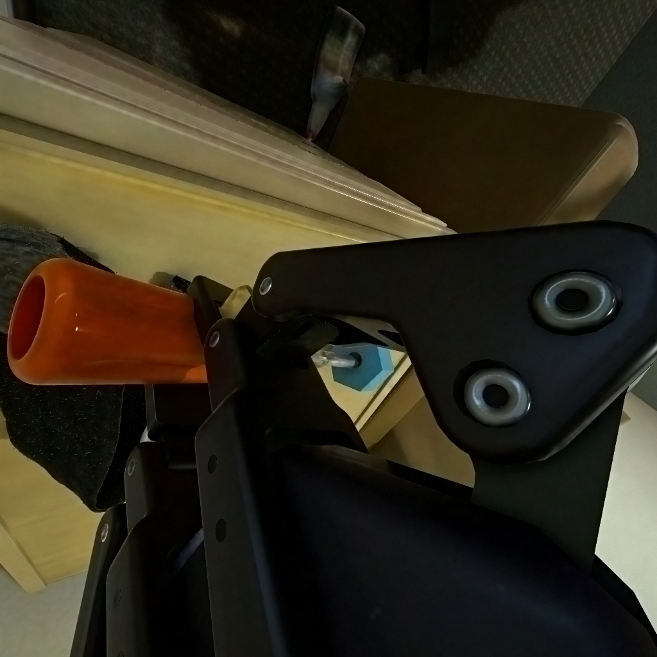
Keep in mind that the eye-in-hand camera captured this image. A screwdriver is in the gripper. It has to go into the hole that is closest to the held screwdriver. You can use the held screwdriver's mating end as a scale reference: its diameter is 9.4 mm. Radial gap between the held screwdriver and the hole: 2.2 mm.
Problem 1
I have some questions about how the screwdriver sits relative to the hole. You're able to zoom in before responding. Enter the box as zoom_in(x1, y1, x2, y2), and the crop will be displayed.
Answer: zoom_in(300, 310, 400, 410)
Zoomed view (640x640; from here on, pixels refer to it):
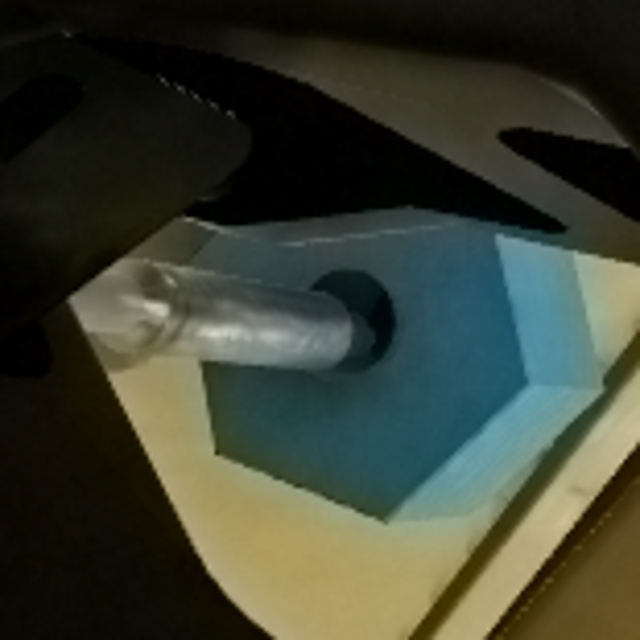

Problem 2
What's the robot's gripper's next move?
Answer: Move the screwdriver 2 mm up in the image and 4 mm farther from the camera. Then guide it straight in.

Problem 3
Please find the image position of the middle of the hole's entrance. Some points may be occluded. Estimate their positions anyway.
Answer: [346, 321]

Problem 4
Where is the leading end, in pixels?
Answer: [368, 338]

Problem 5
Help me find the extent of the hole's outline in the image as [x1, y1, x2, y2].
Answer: [298, 268, 395, 374]

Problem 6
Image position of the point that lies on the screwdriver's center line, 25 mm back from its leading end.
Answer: [282, 326]

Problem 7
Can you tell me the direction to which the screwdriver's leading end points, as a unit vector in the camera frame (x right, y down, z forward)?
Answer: [0.49, 0.16, 0.86]

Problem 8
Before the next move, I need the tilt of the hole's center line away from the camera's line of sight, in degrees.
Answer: 25

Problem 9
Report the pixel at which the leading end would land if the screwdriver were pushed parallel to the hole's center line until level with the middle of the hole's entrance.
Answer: [373, 338]

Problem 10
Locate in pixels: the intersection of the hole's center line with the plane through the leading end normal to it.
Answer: [341, 320]
